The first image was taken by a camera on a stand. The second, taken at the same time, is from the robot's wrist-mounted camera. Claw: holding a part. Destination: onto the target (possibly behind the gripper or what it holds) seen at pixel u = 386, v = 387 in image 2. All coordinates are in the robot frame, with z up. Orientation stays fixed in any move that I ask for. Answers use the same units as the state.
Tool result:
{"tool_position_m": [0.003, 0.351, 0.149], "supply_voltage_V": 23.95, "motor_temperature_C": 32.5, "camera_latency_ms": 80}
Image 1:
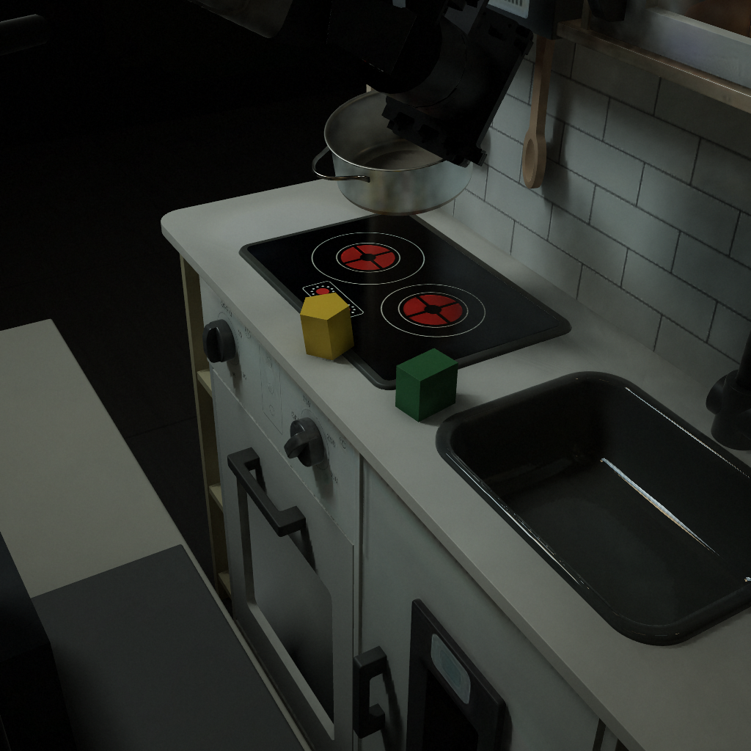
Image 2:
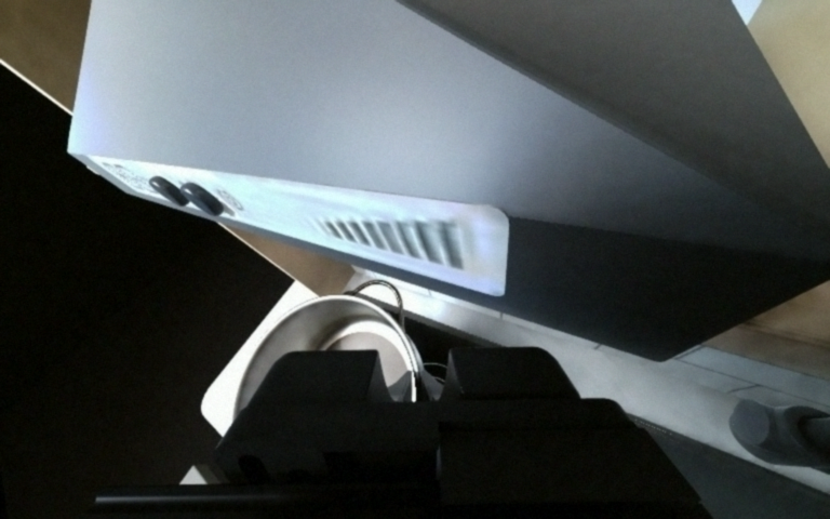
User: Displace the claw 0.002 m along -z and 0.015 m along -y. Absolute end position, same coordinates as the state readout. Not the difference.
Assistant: [0.003, 0.336, 0.147]

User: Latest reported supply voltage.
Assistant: 23.95 V
